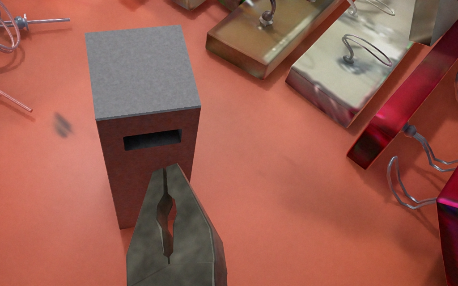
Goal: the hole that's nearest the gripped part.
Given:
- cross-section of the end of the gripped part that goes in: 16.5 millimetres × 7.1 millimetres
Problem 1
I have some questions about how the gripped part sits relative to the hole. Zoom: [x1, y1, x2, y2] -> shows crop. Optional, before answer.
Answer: [40, 36, 290, 286]
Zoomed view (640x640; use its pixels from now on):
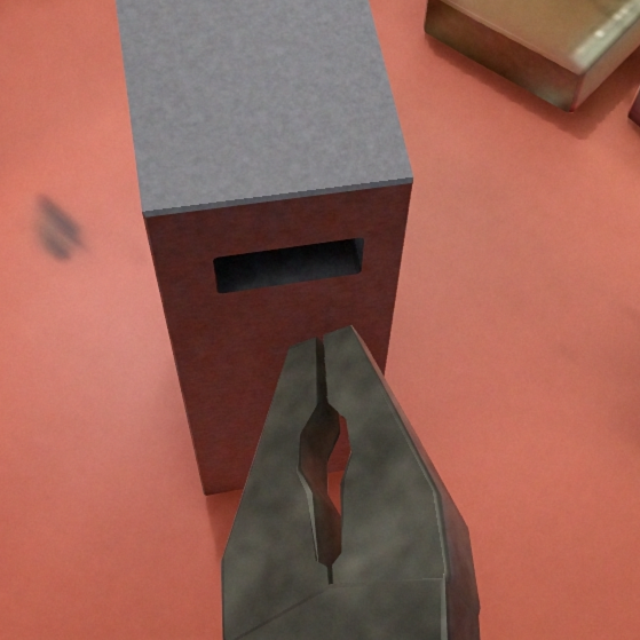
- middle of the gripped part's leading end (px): [327, 343]
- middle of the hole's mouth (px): [290, 265]
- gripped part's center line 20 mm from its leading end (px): [340, 488]
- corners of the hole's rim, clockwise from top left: [212, 257], [364, 236], [361, 273], [217, 294]
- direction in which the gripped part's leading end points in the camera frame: [-0.16, -0.76, 0.63]
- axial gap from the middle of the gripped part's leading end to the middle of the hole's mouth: 12.5 mm
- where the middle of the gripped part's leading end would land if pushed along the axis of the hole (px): [309, 255]
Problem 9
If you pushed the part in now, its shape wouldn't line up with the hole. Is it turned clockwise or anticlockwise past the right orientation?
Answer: It's turned anticlockwise past it.
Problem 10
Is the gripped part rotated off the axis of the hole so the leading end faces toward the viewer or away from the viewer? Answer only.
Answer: away
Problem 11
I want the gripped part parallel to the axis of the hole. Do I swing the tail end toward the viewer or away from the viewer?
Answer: away
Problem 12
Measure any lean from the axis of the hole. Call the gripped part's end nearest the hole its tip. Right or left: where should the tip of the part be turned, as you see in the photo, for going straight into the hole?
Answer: left
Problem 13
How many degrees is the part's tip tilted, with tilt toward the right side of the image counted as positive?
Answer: 5°
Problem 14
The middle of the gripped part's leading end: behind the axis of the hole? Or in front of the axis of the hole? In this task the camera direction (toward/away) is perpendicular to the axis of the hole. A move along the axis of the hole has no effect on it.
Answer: in front
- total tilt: 12°
